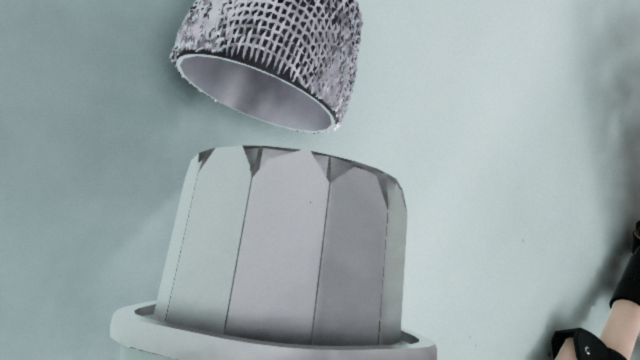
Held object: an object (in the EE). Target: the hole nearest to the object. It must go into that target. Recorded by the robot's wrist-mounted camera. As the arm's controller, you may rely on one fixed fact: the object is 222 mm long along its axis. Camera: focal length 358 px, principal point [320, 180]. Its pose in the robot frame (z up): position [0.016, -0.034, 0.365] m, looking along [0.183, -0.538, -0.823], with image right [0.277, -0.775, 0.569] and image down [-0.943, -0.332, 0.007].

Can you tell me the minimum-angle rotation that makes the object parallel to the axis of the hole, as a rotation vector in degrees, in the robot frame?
[0, -13, -5]
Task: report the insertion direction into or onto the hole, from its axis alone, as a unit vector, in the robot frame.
[1.00, 0.00, 0.06]
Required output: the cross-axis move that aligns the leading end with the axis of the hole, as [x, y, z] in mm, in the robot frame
[1.9, 3.0, -30.0]
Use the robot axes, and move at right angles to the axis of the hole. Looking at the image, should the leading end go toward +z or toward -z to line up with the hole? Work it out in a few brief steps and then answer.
Move to the right ≈ -14.9 mm, along [-0.03, -0.92, 0.40]
Move away from the viewer ≈ 26.3 mm, along [0.06, -0.40, -0.91]
z: -14.9 × 0.4 + 26.3 × -0.91 = -29.9 mm
Answer: -z
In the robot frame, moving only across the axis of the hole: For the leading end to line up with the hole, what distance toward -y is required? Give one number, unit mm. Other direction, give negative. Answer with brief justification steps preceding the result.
Move to the right ≈ -14.9 mm, along [-0.03, -0.92, 0.40]
Move away from the viewer ≈ 26.3 mm, along [0.06, -0.40, -0.91]
y: -14.9 × -0.92 + 26.3 × -0.4 = 3.2 mm
Answer: -3.2
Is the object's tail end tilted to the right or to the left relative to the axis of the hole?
right
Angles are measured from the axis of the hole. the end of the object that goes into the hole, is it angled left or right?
left
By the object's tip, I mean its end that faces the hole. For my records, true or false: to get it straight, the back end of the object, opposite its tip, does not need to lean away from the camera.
False
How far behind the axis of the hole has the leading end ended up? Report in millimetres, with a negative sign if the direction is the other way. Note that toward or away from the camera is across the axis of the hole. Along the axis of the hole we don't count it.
-26.3
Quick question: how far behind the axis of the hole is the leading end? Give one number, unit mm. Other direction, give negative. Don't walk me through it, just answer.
-26.3
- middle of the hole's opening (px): [258, 99]
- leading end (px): [298, 182]
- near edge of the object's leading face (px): [321, 149]
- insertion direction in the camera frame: [0.31, -0.94, 0.13]
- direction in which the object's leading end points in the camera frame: [0.11, -0.96, 0.27]
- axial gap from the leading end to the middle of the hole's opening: 20.6 mm
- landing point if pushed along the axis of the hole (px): [330, 88]
